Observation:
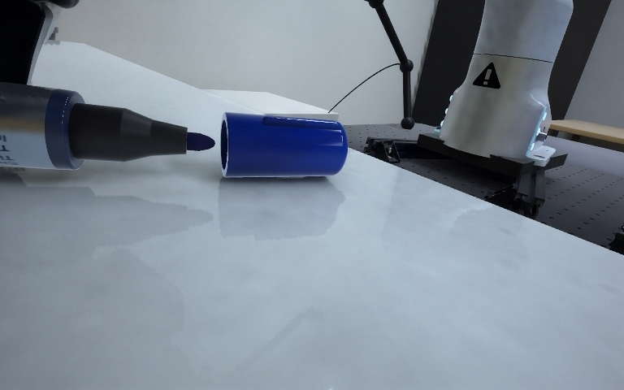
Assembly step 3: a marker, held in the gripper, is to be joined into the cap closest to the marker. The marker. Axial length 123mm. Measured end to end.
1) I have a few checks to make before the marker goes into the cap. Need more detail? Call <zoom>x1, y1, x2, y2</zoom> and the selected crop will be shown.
<zoom>130, 40, 320, 230</zoom>
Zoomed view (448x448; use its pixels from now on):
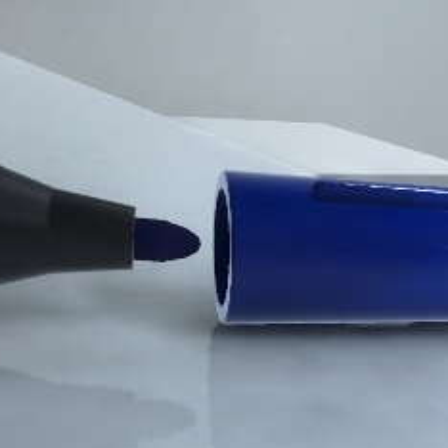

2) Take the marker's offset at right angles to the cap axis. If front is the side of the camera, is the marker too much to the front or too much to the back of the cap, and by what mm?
Too much to the front, 4 mm.

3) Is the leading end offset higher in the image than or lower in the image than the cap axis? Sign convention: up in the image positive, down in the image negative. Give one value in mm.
0

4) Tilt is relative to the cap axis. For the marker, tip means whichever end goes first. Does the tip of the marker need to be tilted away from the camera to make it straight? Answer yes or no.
yes

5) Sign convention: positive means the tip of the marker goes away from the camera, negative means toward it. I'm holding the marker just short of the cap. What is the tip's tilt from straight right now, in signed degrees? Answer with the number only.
-4.0

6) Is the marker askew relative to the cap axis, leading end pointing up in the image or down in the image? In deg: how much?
Down, 3.2 degrees

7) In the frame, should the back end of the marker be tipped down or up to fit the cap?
down
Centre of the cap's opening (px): [221, 247]
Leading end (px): [201, 244]
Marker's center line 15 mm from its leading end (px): [53, 231]
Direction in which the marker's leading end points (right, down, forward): [0.95, 0.05, 0.31]
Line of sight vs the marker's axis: 87.7 degrees
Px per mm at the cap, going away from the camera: 1.2
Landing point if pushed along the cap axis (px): [225, 245]
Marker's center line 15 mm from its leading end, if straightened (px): [52, 239]
